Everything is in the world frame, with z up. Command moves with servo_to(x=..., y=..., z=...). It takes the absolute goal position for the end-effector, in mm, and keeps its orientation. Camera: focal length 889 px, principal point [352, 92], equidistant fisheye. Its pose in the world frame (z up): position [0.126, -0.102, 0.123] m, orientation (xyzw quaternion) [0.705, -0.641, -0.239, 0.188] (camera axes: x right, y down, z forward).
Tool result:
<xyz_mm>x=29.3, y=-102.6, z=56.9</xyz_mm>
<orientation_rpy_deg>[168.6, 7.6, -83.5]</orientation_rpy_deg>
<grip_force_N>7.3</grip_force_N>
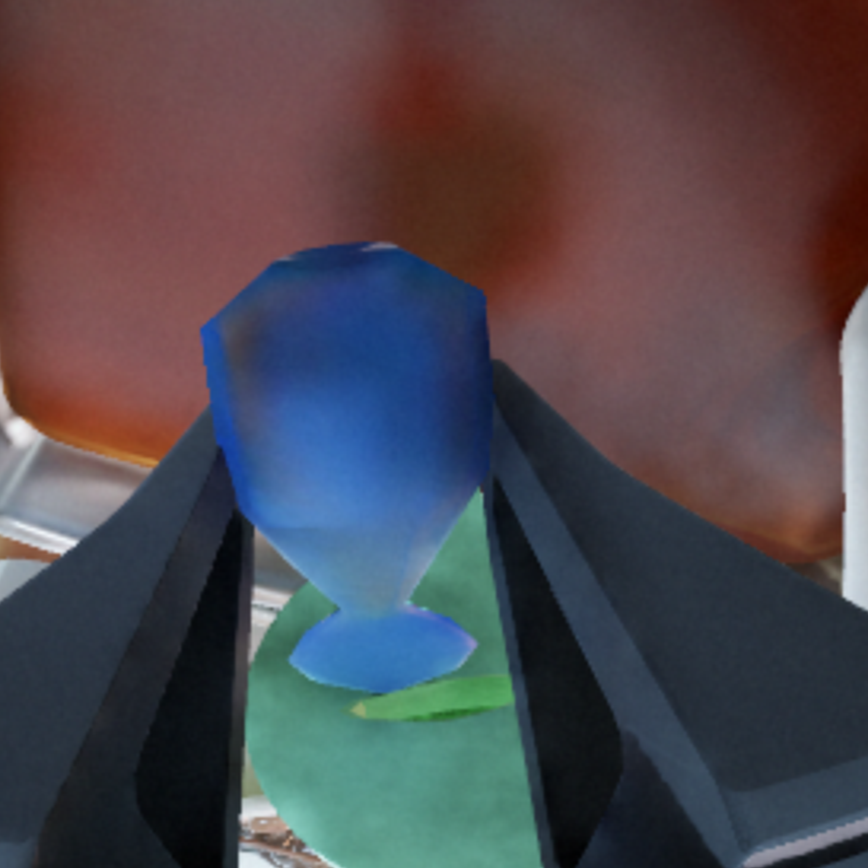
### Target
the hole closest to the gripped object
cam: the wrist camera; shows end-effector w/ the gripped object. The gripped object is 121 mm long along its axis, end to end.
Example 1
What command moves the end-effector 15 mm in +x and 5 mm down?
servo_to(x=44.3, y=-102.6, z=51.9)
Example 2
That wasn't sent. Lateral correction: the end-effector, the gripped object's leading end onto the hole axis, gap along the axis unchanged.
servo_to(x=30.9, y=-114.5, z=59.1)
